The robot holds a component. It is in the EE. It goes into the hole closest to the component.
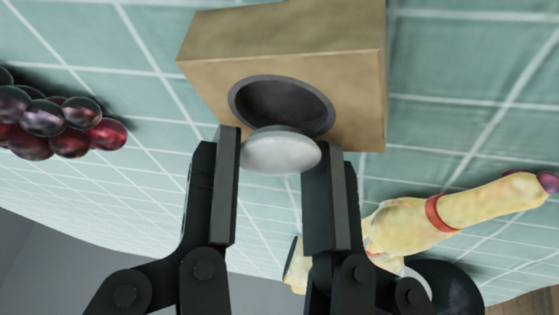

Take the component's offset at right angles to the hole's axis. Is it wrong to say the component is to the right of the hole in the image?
No
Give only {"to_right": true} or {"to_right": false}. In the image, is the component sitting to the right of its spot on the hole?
{"to_right": true}
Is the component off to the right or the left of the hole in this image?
The right
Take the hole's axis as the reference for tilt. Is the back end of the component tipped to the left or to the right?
right
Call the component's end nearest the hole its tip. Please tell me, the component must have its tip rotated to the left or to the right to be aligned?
To the right.
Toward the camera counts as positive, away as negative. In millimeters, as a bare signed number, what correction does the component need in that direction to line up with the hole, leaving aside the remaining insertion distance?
5.8
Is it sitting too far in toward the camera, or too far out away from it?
Too far out away from it
